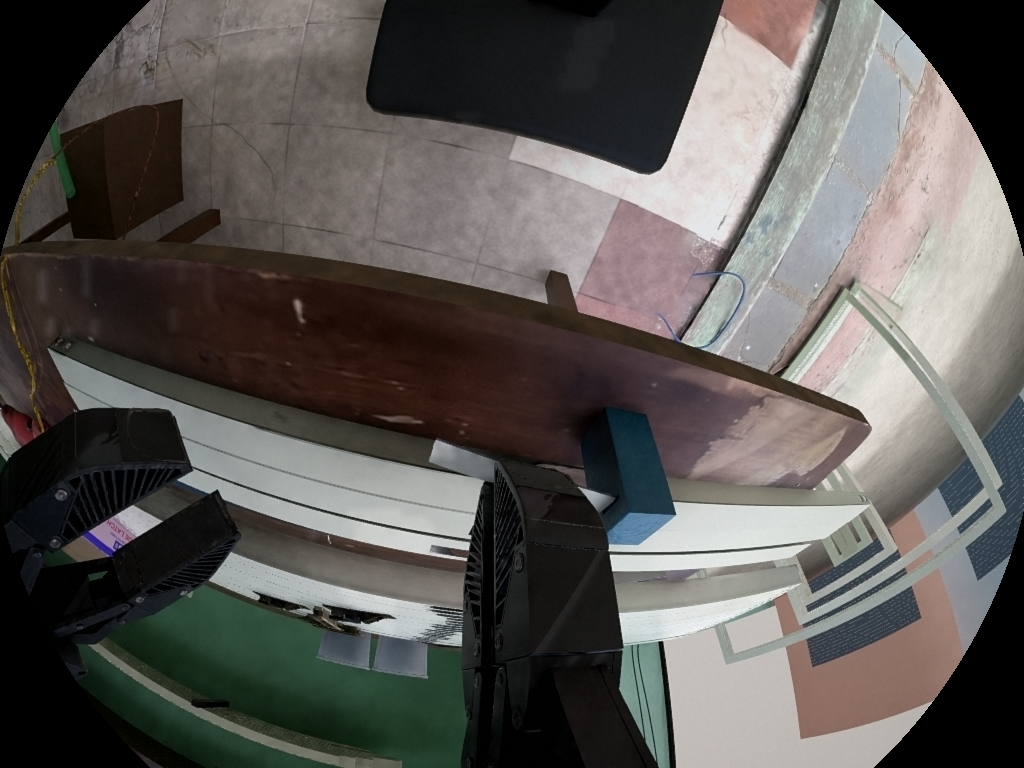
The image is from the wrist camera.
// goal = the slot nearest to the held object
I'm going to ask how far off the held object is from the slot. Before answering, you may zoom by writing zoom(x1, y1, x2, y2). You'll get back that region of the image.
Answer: zoom(550, 450, 650, 550)
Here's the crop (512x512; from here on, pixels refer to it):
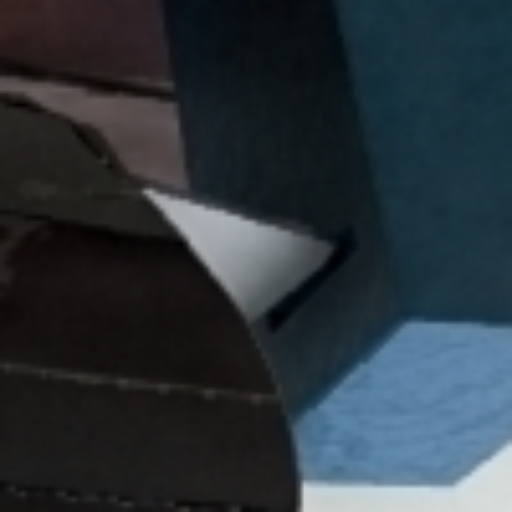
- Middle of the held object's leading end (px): x=294, y=284
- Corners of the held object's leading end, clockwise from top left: x=248, y=318, x=341, y=235, x=342, y=246, x=249, y=329
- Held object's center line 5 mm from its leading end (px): x=242, y=270
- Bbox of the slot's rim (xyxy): [266, 221, 357, 335]
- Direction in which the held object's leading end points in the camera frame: [0.92, 0.35, 0.16]
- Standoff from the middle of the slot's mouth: 2 mm
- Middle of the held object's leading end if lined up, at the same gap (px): x=285, y=278
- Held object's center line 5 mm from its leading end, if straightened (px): x=240, y=279
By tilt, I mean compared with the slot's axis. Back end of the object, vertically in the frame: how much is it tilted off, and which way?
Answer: 9°, up
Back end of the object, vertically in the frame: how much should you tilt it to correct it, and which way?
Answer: 9°, down
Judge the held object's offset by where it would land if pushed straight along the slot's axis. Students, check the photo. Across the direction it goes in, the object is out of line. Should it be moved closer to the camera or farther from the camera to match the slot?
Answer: Farther
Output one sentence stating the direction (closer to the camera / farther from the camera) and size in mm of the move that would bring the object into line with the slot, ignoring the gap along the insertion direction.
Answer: Move it 2 mm farther from the camera.
